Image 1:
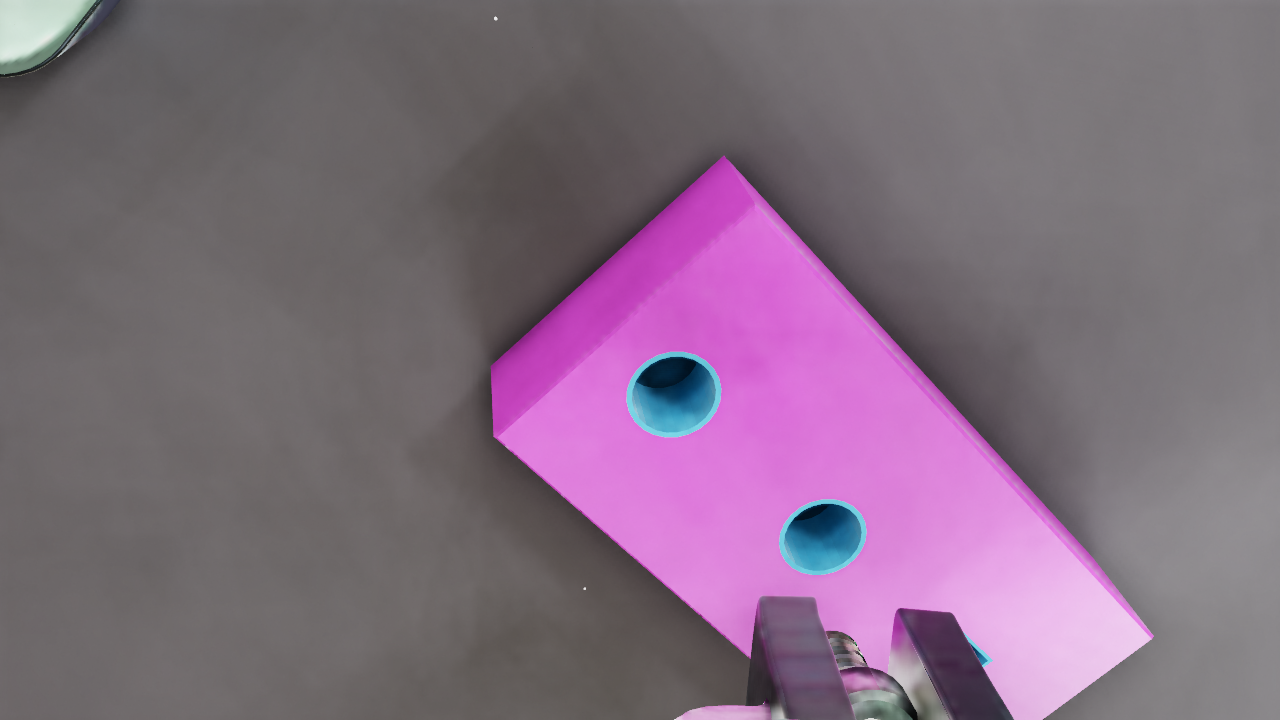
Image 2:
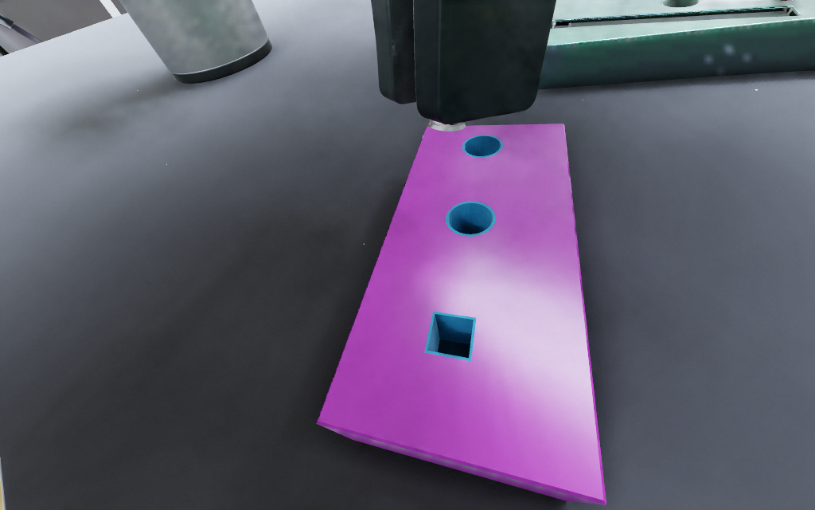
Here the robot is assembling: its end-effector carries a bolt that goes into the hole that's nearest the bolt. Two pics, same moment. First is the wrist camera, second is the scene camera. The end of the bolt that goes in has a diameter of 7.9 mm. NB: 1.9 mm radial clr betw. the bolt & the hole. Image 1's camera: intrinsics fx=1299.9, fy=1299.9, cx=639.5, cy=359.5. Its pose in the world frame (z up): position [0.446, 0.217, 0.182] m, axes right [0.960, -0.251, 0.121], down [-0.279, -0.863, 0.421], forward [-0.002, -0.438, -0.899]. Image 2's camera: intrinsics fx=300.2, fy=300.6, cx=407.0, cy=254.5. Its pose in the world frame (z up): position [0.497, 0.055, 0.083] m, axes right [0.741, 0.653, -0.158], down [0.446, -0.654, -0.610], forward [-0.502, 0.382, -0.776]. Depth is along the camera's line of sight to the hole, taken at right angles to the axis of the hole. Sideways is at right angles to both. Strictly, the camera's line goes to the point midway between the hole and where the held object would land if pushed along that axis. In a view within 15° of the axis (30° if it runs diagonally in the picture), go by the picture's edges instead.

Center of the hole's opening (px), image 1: [822, 537]
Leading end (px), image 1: [830, 659]
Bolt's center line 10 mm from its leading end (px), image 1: [846, 693]
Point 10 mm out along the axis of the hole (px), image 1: [840, 576]
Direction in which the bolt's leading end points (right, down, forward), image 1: [-0.05, -0.19, 0.98]
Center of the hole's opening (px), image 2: [470, 218]
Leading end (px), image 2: [447, 124]
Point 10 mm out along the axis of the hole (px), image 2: [470, 189]
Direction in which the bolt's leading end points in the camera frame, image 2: [-0.01, 0.76, 0.65]
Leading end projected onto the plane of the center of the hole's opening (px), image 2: [452, 211]
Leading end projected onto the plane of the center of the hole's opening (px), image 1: [787, 551]
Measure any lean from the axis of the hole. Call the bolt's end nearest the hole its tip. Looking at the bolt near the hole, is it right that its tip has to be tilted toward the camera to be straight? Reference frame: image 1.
Yes
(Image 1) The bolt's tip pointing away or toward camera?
away
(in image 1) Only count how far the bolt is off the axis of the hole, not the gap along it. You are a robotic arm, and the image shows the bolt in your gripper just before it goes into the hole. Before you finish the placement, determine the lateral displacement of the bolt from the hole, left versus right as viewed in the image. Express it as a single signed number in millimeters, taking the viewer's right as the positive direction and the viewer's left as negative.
-5.6 mm
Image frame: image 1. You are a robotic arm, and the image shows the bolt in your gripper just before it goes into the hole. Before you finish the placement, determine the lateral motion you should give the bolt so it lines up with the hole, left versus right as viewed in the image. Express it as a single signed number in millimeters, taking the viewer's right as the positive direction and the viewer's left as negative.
+5.6 mm
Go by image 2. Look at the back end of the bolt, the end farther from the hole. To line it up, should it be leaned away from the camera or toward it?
Toward it
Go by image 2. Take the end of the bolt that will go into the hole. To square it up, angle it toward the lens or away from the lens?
Away from the lens
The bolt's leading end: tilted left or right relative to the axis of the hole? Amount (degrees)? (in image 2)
8 degrees left
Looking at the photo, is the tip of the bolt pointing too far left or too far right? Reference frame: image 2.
It's pointing too far left.
